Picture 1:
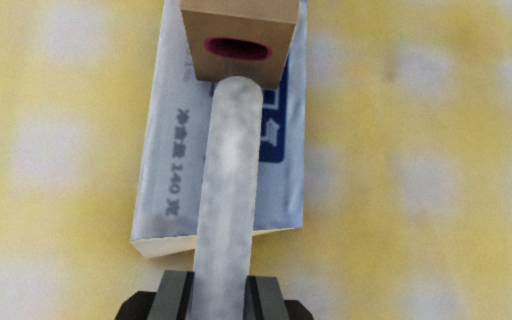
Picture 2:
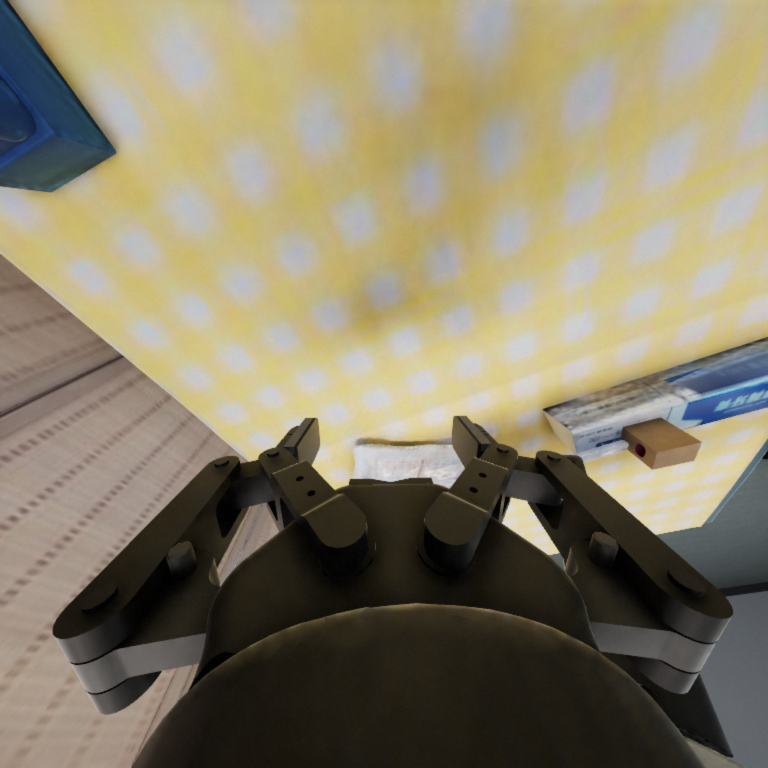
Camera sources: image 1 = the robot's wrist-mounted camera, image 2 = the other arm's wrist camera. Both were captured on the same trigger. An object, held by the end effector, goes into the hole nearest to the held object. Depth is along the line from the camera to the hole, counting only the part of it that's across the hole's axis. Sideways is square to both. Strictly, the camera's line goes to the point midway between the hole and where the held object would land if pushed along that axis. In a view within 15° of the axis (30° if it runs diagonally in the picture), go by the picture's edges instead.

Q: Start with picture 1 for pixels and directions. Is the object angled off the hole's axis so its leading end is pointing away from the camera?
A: Yes

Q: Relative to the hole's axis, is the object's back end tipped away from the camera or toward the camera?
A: Toward
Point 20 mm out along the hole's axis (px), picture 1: [229, 121]

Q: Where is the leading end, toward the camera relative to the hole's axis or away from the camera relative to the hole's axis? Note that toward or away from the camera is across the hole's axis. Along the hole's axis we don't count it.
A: Away

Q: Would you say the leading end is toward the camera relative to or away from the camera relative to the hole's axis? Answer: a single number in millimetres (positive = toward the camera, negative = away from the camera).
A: -11.0
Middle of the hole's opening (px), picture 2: [640, 450]
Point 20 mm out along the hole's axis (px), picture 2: [619, 455]
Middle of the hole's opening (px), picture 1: [238, 49]
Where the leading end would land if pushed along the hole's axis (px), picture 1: [241, 69]
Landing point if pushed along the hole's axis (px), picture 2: [630, 443]

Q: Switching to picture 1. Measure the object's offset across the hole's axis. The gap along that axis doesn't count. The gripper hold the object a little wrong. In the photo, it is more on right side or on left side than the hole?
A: Right side
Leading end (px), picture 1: [240, 77]
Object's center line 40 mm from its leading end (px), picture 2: [589, 454]
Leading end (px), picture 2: [627, 444]
